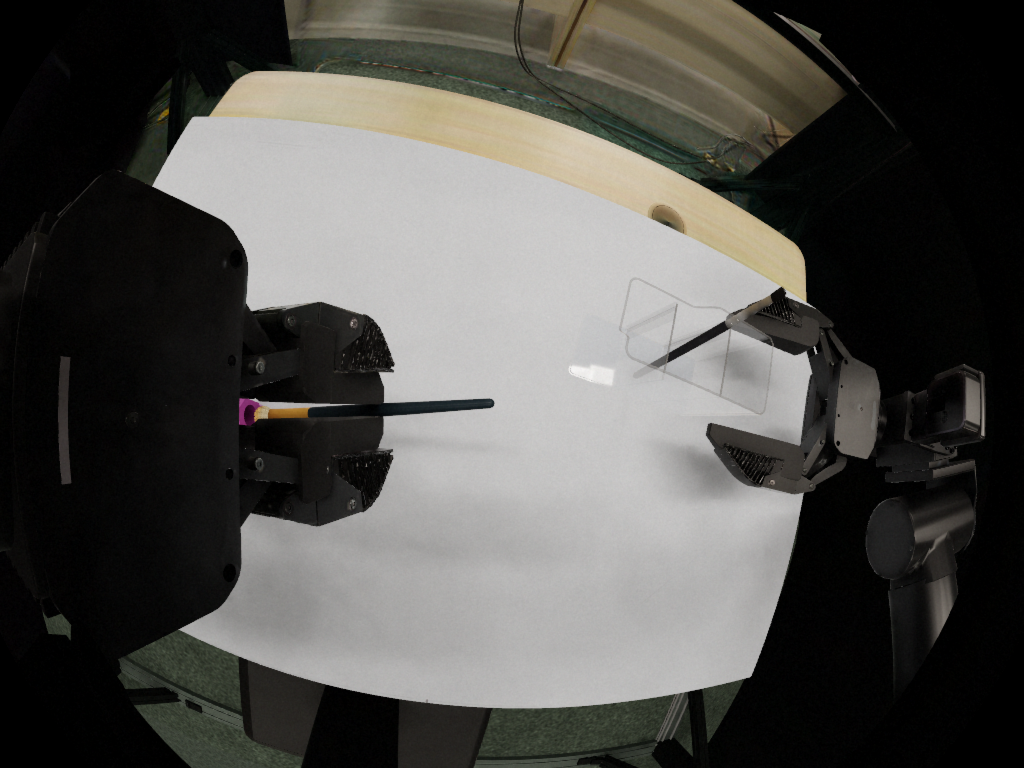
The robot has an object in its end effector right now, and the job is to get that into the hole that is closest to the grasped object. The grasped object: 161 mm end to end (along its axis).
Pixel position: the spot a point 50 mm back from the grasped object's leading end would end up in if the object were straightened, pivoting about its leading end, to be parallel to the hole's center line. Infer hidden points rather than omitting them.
[309, 413]
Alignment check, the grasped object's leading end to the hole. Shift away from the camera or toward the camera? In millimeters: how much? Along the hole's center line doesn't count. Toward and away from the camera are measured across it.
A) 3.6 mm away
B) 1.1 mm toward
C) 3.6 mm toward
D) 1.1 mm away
C
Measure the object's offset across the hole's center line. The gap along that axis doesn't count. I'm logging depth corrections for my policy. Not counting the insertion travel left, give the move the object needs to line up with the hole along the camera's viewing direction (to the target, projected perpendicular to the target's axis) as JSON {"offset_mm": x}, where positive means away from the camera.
{"offset_mm": -3.6}
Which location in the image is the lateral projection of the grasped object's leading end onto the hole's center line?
[252, 415]
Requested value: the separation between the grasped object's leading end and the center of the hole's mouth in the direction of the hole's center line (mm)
2.3 mm
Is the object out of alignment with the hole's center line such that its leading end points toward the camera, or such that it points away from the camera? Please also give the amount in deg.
0 degrees
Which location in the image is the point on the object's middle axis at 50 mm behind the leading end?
[309, 413]
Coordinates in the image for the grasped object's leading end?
[256, 416]
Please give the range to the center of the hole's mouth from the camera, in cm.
27.1 cm
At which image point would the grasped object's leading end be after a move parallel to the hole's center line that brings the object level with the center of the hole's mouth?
[254, 416]
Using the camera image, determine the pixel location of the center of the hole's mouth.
[250, 415]
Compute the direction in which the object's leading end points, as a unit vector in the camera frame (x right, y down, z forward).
[-0.97, 0.07, 0.22]
